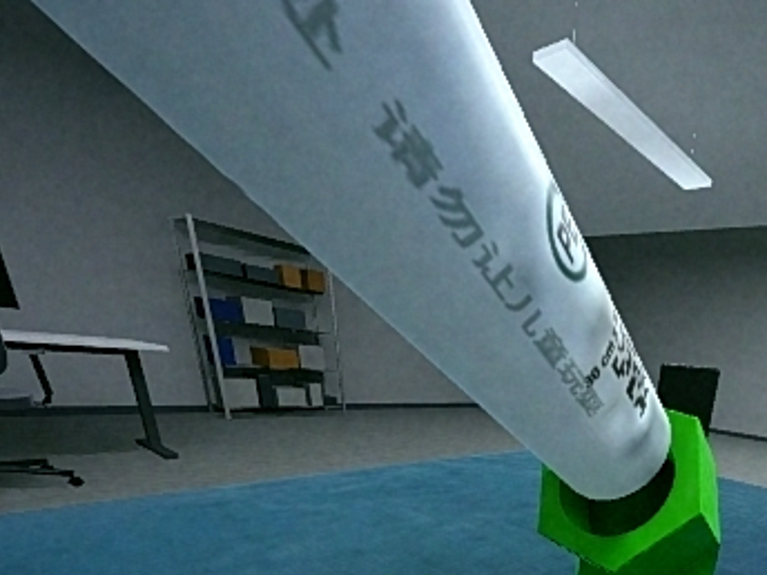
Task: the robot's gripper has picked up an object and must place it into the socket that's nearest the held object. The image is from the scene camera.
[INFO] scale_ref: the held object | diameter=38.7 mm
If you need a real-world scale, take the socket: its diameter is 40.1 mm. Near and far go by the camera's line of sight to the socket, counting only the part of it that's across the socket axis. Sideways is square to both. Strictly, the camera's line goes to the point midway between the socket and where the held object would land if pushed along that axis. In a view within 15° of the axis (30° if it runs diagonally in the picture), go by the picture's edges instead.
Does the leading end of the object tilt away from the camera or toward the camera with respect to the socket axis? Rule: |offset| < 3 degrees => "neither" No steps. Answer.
neither

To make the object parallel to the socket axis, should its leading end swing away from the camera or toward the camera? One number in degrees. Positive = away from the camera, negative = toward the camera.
+1

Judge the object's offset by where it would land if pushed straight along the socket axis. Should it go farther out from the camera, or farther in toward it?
Farther in toward the camera, 9 mm.

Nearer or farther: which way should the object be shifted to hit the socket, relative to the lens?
Nearer

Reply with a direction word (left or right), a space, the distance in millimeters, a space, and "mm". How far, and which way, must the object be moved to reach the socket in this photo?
left 6 mm

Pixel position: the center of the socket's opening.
(613, 477)

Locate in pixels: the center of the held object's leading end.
(613, 446)

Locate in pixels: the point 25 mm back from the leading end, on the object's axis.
(580, 402)

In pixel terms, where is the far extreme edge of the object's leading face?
(584, 412)

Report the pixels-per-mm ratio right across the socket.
3.1

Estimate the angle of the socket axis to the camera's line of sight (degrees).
33

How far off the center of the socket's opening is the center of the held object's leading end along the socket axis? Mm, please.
1 mm

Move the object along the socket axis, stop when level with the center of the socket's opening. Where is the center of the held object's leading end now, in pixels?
(614, 447)

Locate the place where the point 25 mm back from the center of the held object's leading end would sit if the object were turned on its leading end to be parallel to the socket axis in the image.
(581, 404)
